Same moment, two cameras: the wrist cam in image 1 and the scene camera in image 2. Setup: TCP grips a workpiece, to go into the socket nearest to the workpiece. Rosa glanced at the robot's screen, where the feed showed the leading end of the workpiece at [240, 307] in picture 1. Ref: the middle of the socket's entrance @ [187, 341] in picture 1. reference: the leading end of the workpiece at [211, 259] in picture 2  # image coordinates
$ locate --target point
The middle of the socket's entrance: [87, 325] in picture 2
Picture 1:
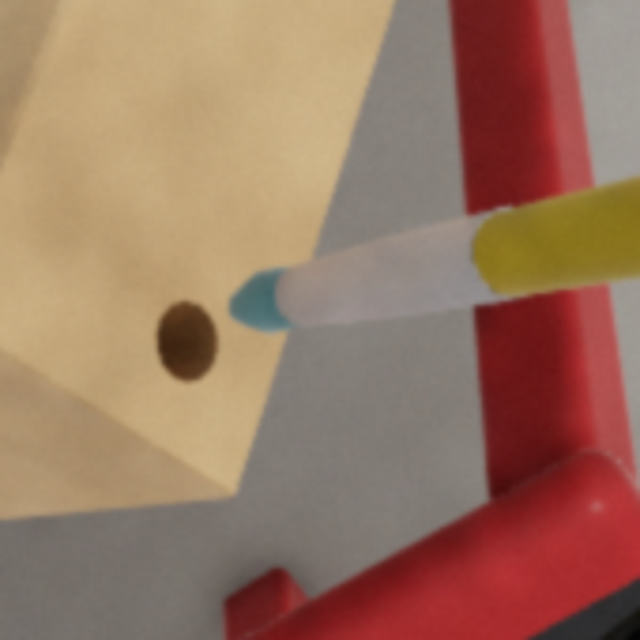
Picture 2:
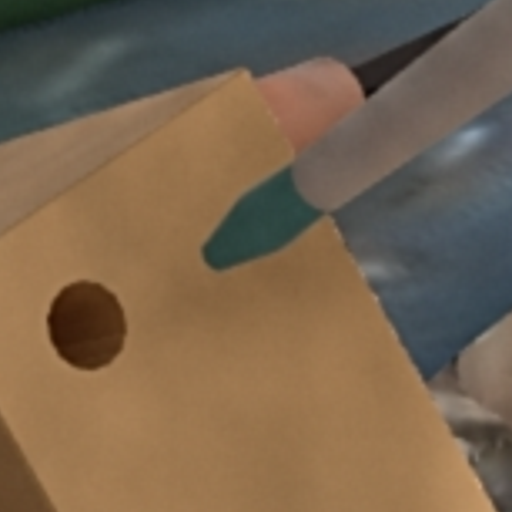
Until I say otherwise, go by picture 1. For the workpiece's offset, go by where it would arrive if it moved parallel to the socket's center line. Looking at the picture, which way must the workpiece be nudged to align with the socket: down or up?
Down

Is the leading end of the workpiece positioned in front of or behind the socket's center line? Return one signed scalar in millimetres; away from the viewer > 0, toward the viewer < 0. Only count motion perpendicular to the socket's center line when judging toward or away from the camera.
-4

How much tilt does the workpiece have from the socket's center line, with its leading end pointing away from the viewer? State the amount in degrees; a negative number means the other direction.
20

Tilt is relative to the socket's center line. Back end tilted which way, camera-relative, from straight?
Toward the camera.
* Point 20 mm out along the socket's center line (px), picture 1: [368, 313]
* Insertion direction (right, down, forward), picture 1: [-0.74, 0.22, 0.63]
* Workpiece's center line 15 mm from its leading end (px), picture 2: [345, 161]
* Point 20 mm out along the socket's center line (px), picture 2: [231, 290]
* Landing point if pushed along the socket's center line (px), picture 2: [130, 280]
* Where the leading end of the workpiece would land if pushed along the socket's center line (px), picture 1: [140, 323]

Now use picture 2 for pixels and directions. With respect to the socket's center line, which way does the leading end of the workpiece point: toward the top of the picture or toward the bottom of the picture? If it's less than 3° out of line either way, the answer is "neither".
Down
